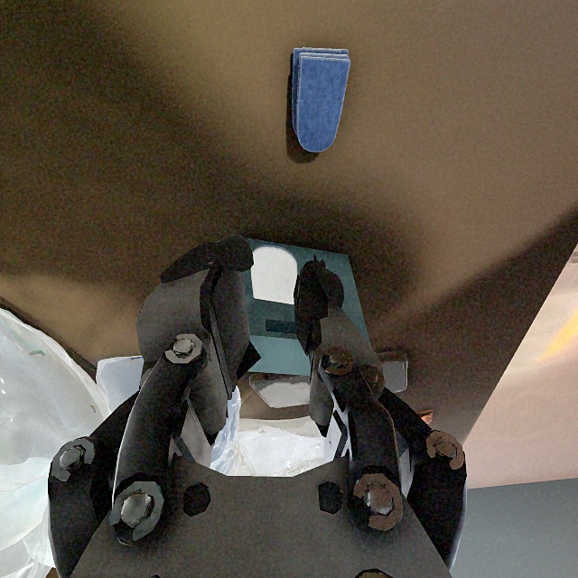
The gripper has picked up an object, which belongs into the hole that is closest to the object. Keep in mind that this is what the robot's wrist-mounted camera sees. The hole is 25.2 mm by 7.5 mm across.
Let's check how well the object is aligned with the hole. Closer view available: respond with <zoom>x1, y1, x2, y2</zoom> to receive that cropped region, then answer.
<zoom>150, 170, 350, 370</zoom>
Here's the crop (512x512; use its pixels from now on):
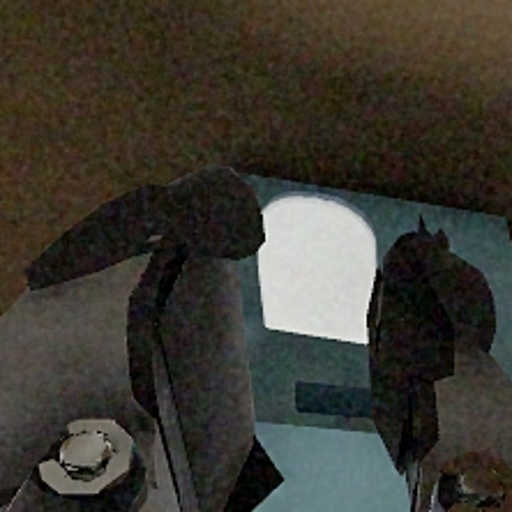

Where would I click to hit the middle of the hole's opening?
(355, 402)

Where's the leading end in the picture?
(319, 332)

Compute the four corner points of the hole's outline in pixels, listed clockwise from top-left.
(295, 380), (412, 393), (416, 423), (295, 411)

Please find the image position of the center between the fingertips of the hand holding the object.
(317, 269)

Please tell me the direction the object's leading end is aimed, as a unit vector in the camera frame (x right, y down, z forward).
[-0.02, 0.54, 0.84]

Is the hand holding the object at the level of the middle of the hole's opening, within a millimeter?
no

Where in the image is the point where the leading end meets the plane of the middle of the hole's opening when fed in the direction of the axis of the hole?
(291, 409)

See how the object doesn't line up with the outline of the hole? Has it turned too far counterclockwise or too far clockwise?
clockwise

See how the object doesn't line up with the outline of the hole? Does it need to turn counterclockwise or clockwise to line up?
counterclockwise

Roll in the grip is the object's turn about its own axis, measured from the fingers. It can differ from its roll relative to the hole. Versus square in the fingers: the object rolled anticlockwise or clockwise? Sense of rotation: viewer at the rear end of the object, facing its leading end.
clockwise

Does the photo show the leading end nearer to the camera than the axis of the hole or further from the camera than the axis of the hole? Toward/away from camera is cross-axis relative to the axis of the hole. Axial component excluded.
nearer

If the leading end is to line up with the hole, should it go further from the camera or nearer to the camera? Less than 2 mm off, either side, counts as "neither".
further

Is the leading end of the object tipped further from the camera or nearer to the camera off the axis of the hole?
further

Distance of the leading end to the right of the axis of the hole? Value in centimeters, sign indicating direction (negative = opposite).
-1.1
